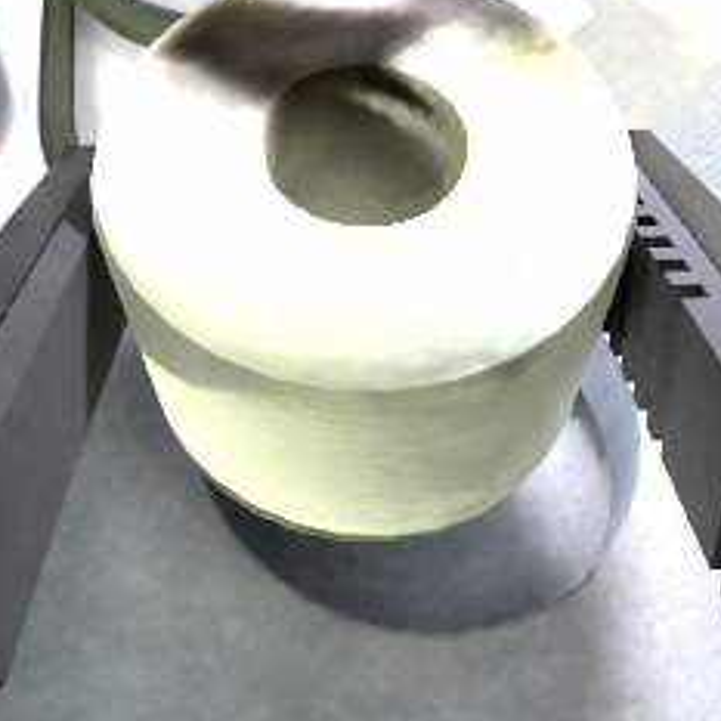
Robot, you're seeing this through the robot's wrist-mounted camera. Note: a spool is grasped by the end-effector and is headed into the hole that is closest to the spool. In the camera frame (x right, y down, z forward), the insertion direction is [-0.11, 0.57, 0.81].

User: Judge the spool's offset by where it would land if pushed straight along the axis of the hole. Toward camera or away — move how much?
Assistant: 3.4 mm toward the camera.
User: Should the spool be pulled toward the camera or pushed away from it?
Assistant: pulled
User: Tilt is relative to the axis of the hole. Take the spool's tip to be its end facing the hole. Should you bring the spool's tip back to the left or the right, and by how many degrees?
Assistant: The left, 5°
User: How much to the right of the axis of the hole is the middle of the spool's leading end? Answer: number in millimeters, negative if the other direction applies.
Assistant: -6.8
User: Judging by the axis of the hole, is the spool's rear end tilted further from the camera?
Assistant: no
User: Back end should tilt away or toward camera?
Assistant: away
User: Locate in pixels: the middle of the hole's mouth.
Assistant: [421, 412]
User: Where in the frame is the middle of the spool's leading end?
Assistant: [367, 340]
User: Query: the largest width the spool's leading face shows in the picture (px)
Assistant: 422 px
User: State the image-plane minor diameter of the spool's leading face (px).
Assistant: 372 px
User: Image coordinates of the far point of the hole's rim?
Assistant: [457, 237]
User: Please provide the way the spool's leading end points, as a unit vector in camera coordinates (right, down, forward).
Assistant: [-0.01, 0.53, 0.85]
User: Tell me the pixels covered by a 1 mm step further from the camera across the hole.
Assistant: 8.6
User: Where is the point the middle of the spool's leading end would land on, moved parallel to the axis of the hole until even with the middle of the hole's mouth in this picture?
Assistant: [361, 369]
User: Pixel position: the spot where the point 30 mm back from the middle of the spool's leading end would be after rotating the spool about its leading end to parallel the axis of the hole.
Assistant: [405, 123]
